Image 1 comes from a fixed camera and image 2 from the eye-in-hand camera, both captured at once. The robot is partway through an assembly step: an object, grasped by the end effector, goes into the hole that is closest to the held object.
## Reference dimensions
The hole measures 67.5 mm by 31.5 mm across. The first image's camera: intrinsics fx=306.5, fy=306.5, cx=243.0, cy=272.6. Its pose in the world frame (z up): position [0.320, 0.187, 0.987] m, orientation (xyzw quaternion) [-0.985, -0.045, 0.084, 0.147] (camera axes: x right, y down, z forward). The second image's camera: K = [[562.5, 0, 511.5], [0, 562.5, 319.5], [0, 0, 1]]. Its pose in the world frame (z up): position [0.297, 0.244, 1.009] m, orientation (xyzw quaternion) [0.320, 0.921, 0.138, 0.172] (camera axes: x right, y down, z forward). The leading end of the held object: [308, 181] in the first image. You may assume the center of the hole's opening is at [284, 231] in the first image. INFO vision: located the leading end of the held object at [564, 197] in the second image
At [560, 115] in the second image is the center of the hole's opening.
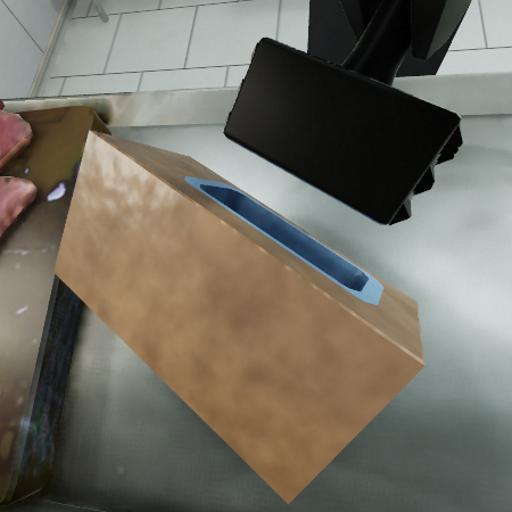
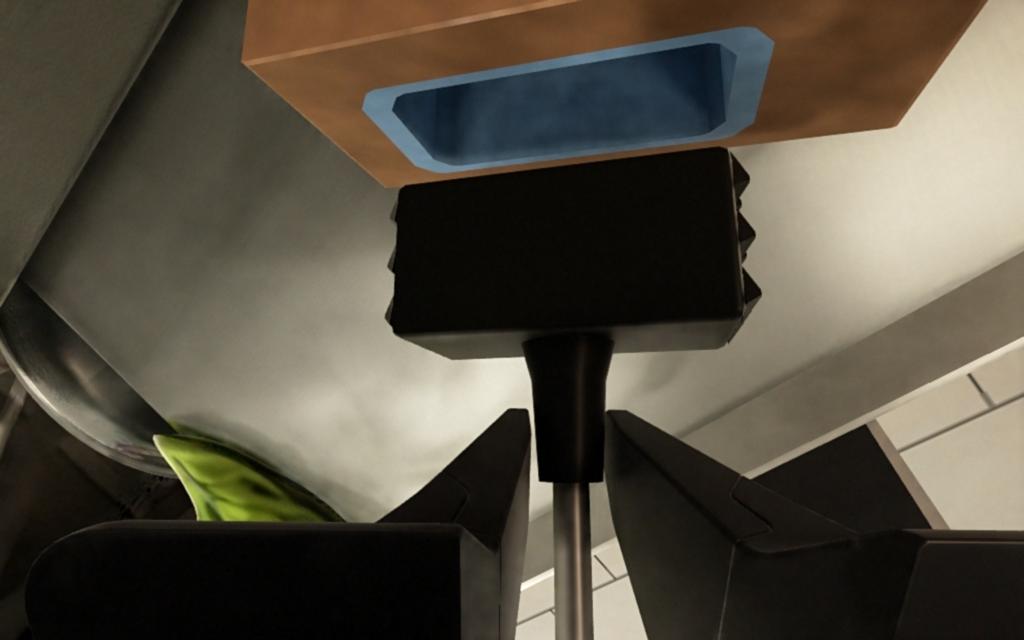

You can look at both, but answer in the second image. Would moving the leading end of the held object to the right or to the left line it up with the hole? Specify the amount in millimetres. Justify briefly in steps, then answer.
Leading end at [564, 197], hole at [560, 115]
Gap along the axis ≈ 19.3 mm
Pushed straight in, it lands at [563, 111]
Its miss has a component of 2.7 px to the right
Scale that way ≈ 4.78 px/mm
Offset = 2.7 / 4.78 = 0.6 mm
Answer: Left, 0.6 mm
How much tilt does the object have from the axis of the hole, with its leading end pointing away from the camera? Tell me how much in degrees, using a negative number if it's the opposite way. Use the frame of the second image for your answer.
+1
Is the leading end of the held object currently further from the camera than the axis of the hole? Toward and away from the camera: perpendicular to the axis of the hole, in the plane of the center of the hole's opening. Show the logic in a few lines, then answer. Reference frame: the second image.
The second image: leading end at [564, 197], hole at [560, 115]
The first image: leading end at [308, 181], hole at [284, 231]
Let g be the gap along the axis, d the offset away from the second image's camera, and s the offset to the right in the second image
s ≈ 0.6 mm
In the second image it looks 15.6 mm out along the axis: 0.85 g + 0.52 d = 15.6
In the first image it looks -1.3 mm across the axis (right is positive): 0.45 d - 0.89 s = -1.3
Solving: g = 19.4 mm, d = -1.7 mm
Answer: No
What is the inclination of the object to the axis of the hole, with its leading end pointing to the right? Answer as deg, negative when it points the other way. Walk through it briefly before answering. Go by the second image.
Leading end at [564, 197]
50 mm back along its center line: [570, 452]
If it were straight, that would be at [567, 452]
The difference has a component of 2.9 px to the right
At about 5.5 px/mm, that's 2.9 / 5.5 = 0.5 mm
Its rear end leans asin(0.5 / 50) = 1° that way, so its leading end points to the left
Answer: -1
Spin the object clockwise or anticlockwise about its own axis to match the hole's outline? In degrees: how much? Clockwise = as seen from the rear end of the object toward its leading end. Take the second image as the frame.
Anticlockwise, 1 degree
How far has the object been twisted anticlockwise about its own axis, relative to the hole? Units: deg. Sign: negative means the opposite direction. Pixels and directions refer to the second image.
-1
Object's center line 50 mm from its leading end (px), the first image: [402, 10]
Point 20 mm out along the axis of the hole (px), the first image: [313, 180]
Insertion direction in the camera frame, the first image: [-0.45, 0.80, 0.39]
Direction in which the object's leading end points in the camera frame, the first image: [-0.43, 0.81, 0.40]
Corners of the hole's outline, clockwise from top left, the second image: [380, 97], [740, 37], [723, 132], [441, 168]
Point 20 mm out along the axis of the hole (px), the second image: [561, 204]
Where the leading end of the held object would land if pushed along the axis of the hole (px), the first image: [280, 230]
